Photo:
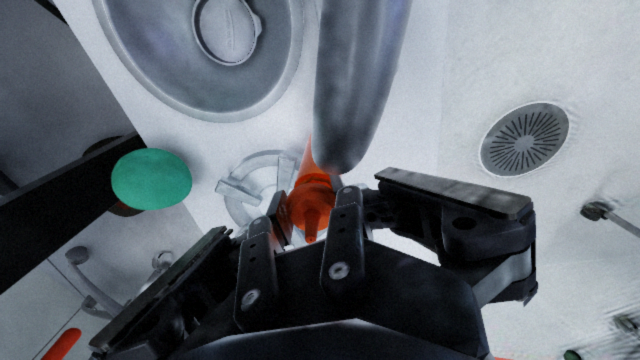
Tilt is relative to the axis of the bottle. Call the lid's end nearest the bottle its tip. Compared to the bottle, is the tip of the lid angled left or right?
Left.
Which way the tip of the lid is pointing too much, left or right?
It points too much to the left.
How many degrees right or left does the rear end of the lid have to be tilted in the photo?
5° left.
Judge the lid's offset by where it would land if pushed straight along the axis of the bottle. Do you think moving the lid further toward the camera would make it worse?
Yes
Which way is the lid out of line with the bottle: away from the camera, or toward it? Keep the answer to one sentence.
It is out of line toward the camera.
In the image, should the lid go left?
No
